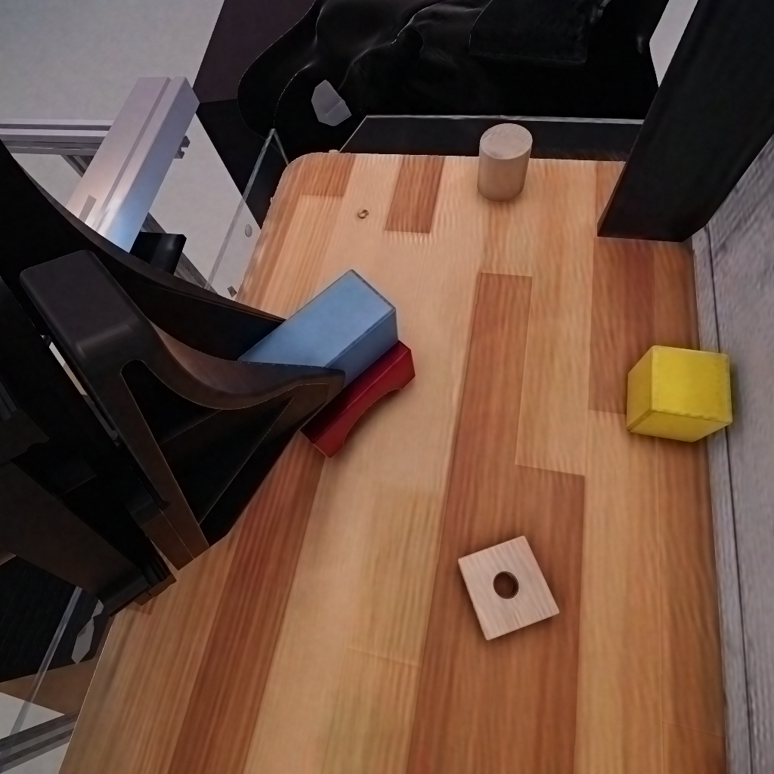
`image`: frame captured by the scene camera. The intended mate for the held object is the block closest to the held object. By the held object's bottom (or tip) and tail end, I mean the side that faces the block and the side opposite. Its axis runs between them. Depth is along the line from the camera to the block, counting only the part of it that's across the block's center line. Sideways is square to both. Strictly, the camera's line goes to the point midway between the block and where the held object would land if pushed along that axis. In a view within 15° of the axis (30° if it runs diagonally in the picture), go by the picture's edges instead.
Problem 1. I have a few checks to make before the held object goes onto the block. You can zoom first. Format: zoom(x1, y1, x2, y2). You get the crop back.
zoom(170, 200, 490, 520)
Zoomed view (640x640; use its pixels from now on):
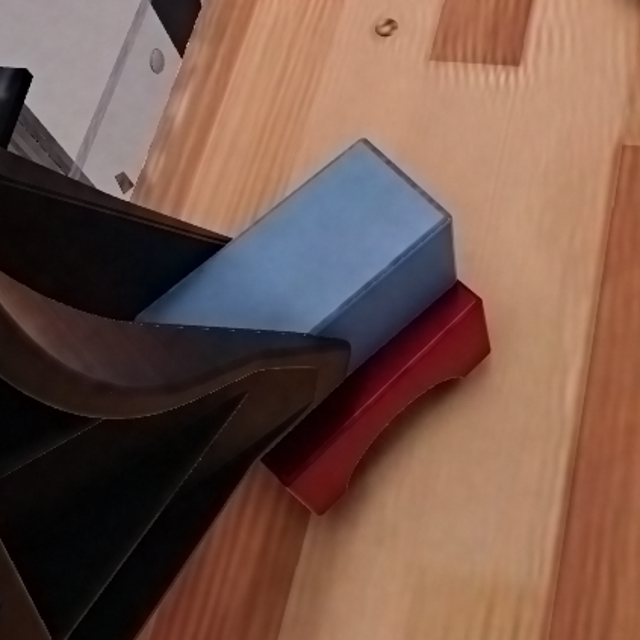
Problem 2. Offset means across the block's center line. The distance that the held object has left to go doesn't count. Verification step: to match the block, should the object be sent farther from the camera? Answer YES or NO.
NO
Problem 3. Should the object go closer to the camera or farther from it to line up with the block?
Closer
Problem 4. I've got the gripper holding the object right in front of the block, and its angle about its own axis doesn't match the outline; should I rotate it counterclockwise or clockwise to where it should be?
Rotate it 2° counterclockwise.
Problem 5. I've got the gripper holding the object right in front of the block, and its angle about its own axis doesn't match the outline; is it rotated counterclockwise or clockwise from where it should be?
It's rotated 2° clockwise from where it should be.
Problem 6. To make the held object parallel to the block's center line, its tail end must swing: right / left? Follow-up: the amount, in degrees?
left, 3°
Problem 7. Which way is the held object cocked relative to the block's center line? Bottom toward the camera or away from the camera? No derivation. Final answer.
away
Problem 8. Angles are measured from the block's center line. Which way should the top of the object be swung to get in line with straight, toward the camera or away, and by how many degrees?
Away from the camera, 3°
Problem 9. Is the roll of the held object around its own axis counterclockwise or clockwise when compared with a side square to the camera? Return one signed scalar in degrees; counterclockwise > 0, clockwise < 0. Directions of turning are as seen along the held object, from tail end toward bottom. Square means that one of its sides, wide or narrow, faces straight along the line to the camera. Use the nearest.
18
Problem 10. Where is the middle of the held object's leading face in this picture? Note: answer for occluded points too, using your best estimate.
(320, 326)
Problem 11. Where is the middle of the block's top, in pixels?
(343, 348)
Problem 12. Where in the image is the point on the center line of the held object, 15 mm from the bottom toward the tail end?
(306, 296)
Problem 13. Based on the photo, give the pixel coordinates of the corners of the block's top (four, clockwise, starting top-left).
(201, 398), (395, 223), (485, 298), (285, 488)
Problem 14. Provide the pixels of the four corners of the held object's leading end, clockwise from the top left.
(178, 371), (379, 206), (460, 281), (254, 458)
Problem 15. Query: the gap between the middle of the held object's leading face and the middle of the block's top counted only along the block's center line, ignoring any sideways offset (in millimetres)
1.8 mm
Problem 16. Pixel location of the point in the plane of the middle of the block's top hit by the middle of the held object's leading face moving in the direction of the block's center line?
(322, 329)
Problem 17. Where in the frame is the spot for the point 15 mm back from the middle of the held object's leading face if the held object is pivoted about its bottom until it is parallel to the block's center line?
(302, 294)
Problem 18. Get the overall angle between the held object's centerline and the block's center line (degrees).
4°
